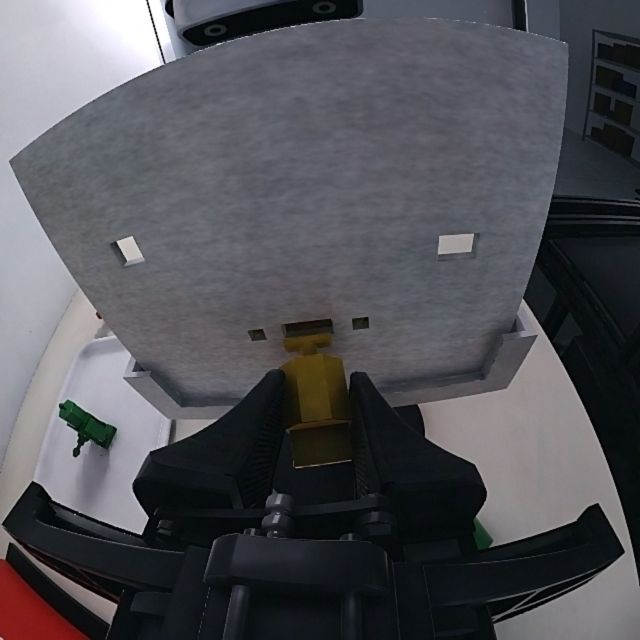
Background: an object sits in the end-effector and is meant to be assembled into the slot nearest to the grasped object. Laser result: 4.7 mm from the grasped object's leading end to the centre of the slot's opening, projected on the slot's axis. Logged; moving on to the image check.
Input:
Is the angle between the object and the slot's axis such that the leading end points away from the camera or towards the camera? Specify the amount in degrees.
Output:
Towards, 13°
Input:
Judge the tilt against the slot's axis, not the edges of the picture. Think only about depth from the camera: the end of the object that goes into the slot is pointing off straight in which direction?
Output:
Toward the camera
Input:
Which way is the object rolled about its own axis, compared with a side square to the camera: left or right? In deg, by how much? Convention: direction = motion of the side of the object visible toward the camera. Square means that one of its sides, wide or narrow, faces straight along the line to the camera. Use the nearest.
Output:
Left, 2°
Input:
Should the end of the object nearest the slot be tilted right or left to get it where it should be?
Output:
right
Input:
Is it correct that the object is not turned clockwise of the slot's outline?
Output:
No
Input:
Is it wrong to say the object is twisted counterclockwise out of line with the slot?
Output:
Yes
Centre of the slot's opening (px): [307, 329]
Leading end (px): [307, 337]
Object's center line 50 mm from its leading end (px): [323, 457]
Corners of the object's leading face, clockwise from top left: [282, 337], [330, 330], [331, 338], [285, 344]
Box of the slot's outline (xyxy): [281, 319, 333, 338]
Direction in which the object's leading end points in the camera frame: [-0.13, -0.85, 0.51]
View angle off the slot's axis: 47°
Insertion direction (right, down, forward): [-0.01, -0.71, 0.70]
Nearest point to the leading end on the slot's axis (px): [307, 337]
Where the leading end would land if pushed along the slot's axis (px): [307, 329]
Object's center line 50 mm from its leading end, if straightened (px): [305, 450]
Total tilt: 15°
